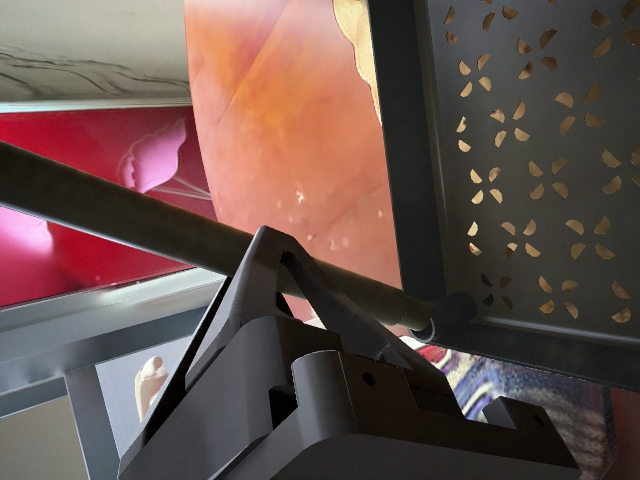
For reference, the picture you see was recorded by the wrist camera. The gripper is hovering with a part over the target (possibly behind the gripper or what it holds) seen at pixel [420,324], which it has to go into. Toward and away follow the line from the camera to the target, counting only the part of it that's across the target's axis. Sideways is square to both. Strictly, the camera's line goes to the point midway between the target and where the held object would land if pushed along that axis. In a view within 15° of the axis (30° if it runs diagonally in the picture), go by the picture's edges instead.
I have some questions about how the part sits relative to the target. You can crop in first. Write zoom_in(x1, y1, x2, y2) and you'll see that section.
zoom_in(340, 260, 490, 410)
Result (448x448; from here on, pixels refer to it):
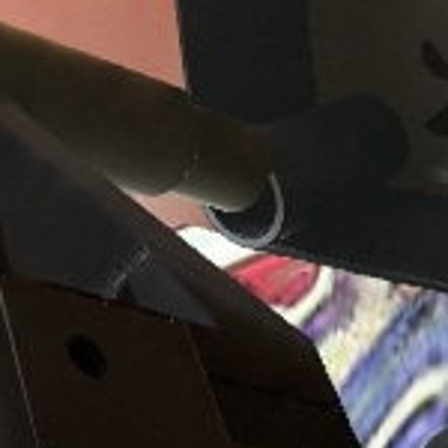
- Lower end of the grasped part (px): [240, 168]
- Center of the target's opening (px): [239, 194]
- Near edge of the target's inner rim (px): [269, 181]
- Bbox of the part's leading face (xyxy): [207, 124, 274, 212]
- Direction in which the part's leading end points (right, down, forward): [0.80, 0.32, 0.51]
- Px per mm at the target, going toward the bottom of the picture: 6.6
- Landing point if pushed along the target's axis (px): [255, 161]
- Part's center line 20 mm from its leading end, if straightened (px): [148, 205]
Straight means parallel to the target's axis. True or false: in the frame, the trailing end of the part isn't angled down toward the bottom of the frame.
True
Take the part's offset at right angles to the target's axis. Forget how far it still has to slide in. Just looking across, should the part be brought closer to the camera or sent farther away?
farther away
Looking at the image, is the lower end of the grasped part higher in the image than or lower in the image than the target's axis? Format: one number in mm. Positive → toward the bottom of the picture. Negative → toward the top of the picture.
-3.5
